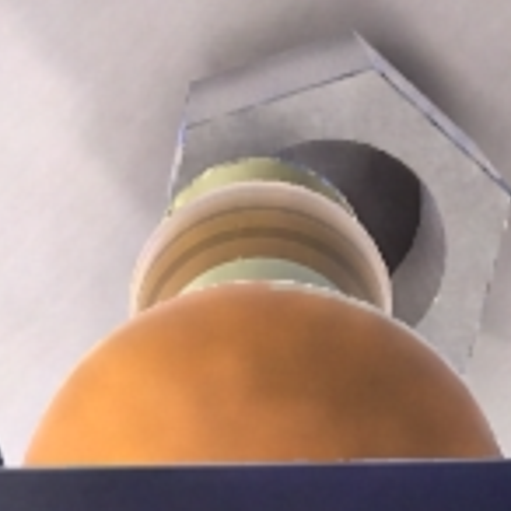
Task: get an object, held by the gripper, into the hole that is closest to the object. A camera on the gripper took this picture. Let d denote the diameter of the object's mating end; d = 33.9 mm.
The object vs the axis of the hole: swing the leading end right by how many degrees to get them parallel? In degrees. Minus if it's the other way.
-1

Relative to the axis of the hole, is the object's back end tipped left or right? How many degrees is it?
1° left

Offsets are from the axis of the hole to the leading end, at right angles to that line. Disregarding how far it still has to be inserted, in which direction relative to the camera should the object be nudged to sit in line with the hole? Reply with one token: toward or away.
away

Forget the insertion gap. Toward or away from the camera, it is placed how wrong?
Too much toward the camera
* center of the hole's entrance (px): (329, 254)
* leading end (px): (259, 260)
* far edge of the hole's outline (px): (346, 363)
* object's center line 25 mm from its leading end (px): (260, 317)
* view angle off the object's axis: 17°
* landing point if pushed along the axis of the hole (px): (258, 246)
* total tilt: 1°
